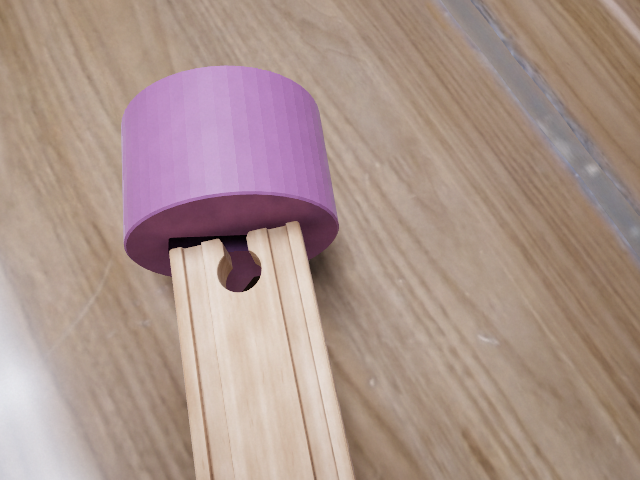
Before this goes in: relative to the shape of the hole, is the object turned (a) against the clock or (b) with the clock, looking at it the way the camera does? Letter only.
a
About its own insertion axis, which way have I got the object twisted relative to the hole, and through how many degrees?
Counterclockwise, through 18 degrees.
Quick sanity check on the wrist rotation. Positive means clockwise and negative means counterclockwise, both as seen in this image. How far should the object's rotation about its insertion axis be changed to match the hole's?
18°
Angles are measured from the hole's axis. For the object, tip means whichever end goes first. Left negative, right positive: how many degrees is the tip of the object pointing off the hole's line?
-4°
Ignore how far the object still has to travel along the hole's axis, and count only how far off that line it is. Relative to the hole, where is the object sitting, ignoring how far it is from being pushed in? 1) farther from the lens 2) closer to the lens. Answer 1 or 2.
2
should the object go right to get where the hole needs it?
no
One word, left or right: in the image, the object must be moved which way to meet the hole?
left
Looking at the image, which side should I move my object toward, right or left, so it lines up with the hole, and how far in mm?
Left, 0.8 mm
